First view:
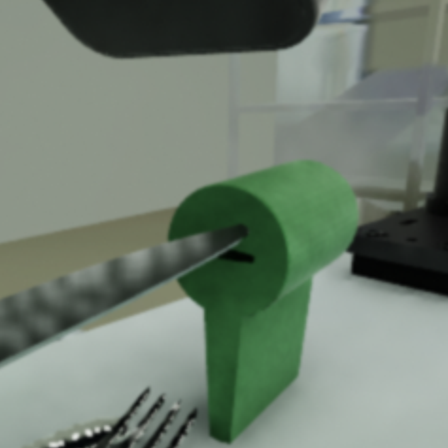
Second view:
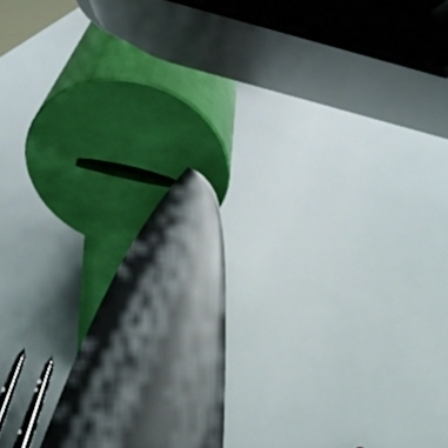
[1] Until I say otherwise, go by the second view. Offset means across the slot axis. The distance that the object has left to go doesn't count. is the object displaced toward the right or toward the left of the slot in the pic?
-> toward the right

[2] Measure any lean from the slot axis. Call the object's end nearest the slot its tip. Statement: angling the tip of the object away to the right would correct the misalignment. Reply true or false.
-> false

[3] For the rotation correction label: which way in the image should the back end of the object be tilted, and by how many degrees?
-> Right, 2°

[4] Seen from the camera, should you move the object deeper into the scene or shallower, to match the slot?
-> Deeper
